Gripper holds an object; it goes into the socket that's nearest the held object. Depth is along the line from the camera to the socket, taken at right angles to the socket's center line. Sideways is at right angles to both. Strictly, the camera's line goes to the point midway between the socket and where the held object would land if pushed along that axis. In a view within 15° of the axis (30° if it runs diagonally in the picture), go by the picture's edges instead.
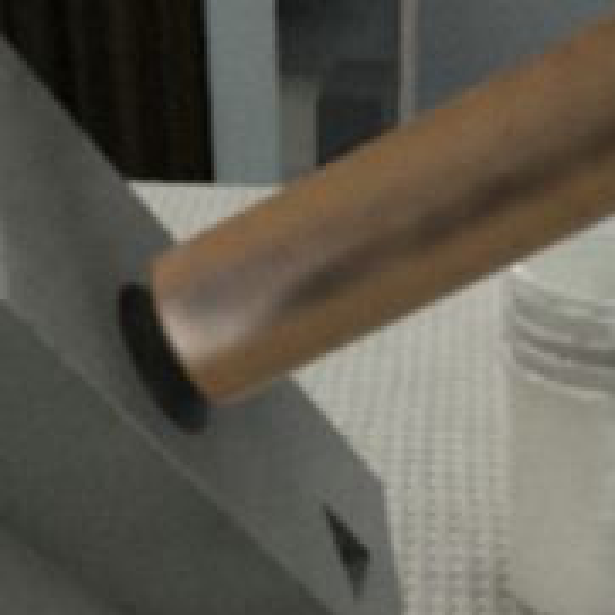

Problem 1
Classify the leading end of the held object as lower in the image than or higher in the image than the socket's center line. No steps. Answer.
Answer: higher
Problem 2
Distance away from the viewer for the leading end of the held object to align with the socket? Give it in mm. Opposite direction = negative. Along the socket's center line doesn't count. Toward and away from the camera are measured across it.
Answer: 13
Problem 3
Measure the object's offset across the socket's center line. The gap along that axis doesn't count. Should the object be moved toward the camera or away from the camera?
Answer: away from the camera
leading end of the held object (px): x=189, y=333
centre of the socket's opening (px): x=165, y=360
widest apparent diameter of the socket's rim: 168 px
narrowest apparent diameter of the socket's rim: 57 px
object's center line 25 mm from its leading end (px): x=301, y=276
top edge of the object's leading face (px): x=153, y=258
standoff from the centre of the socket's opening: 12 mm
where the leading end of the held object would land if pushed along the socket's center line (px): x=137, y=360
